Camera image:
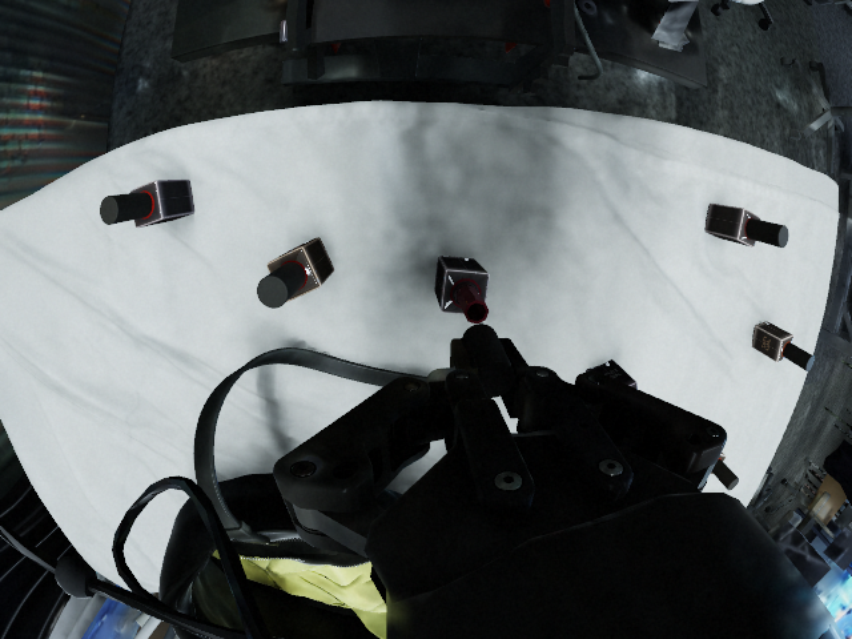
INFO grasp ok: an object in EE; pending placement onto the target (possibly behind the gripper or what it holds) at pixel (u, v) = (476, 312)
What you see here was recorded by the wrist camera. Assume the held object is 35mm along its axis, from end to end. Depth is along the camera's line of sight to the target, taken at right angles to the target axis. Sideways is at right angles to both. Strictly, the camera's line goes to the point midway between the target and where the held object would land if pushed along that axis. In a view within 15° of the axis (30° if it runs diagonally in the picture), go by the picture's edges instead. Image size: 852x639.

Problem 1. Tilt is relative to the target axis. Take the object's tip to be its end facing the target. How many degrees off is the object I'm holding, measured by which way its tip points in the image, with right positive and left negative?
2°
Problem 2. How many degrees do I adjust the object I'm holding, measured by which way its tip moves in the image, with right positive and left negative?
-2°
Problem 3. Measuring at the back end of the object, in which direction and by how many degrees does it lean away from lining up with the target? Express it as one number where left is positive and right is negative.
+2°
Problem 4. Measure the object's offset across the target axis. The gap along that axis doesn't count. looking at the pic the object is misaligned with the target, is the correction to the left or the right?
to the right
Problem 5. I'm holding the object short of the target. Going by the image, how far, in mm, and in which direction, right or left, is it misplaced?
5 mm, left
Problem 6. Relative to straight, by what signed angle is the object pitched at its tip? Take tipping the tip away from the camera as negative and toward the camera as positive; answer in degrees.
+3°
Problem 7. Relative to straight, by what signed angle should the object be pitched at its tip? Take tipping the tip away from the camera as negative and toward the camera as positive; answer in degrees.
-3°
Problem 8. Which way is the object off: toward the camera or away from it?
Away from the camera, 7 mm.
